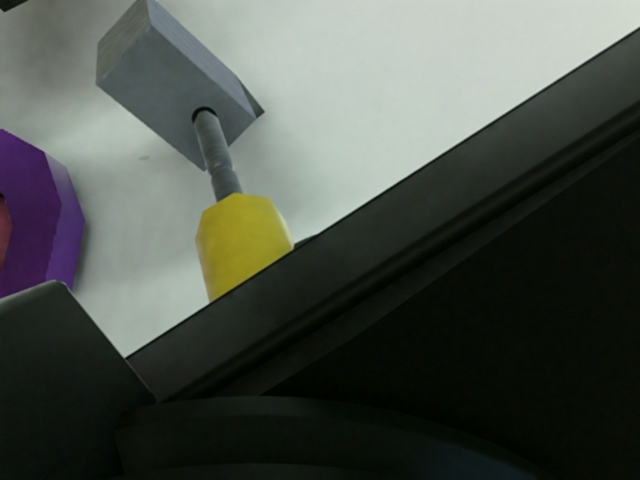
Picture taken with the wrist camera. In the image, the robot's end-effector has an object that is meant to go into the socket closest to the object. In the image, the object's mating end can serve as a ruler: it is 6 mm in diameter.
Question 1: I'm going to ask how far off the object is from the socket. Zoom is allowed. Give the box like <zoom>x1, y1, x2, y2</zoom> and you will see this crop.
<zoom>100, 10, 280, 190</zoom>
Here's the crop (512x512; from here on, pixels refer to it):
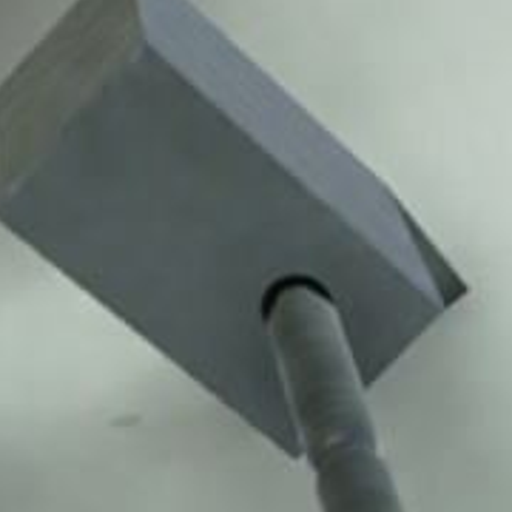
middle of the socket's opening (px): (296, 309)
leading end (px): (295, 302)
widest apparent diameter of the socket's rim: 73 px
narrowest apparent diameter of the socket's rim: 68 px
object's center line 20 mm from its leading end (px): (333, 420)
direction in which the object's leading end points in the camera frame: [-0.27, -0.60, 0.75]
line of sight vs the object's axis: 29°

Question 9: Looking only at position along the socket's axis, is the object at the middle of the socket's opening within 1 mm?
no
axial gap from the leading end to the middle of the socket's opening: 18 mm
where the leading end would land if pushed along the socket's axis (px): (275, 236)

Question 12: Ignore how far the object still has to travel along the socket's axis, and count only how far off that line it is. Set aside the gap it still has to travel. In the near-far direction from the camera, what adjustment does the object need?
Move it farther from the camera.

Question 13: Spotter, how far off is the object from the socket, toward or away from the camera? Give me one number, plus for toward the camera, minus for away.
+8 mm

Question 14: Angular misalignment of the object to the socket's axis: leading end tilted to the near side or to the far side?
near side

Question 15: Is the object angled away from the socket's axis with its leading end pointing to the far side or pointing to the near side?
near side
